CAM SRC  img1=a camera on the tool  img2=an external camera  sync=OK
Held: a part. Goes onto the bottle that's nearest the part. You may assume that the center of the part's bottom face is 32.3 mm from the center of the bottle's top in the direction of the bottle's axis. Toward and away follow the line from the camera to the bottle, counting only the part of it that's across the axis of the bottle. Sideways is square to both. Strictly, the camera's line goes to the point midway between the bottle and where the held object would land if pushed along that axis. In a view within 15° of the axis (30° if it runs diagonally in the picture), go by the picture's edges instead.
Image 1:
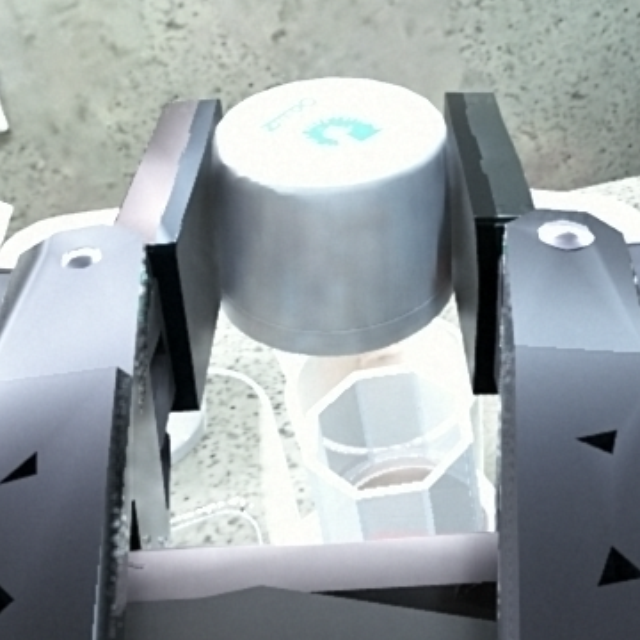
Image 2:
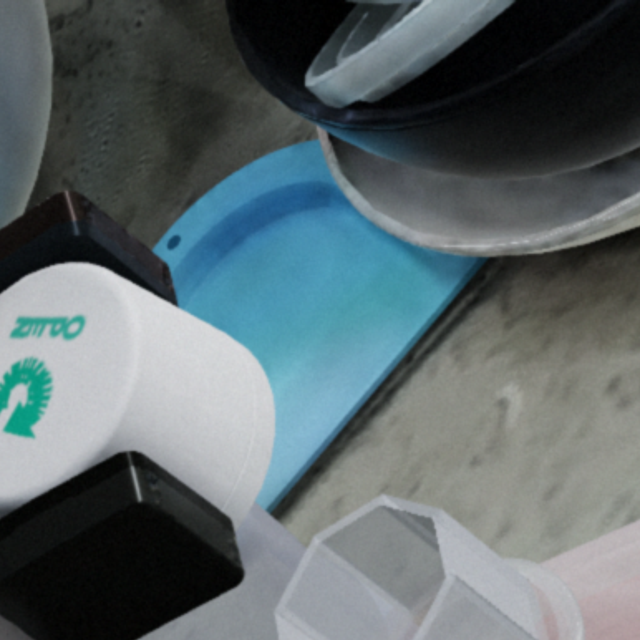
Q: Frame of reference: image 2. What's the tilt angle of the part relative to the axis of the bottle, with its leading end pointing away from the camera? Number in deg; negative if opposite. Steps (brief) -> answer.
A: If it were straight, the part would be seen about 52° from end-on
It's seen about 47° from end-on
Its back end leans 52 - 47 = 5° nearer to the camera, so its leading end points further from the camera
Answer: 5
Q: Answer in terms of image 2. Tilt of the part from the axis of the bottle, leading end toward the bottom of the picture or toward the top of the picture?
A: Up
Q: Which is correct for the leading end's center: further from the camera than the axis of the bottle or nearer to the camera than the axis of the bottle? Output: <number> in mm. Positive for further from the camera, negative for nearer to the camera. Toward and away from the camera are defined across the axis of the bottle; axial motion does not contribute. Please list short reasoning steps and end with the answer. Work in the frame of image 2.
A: Image 2: leading end at (162, 463), bottle at (363, 594)
Image 1: leading end at (337, 274), bottle at (388, 426)
Let g be the gap along the axis, d the offset away from image 2's camera, and s the offset downward in image 2
s ≈ 2.1 mm
In image 2 it looks 27.1 mm out along the axis: 0.74 g + 0.67 d = 27.1
In image 1 it looks 20.2 mm out along the axis: 0.71 g - 0.3 d - 0.64 s = 20.2
Solving: g = 32.3 mm, d = 4.7 mm
Answer: 4.7
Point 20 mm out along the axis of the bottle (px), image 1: (370, 323)
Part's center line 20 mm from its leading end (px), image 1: (331, 147)
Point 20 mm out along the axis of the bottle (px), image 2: (260, 515)
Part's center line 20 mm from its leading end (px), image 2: (49, 393)
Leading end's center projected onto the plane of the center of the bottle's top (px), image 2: (332, 592)
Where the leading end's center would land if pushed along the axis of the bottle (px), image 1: (370, 449)
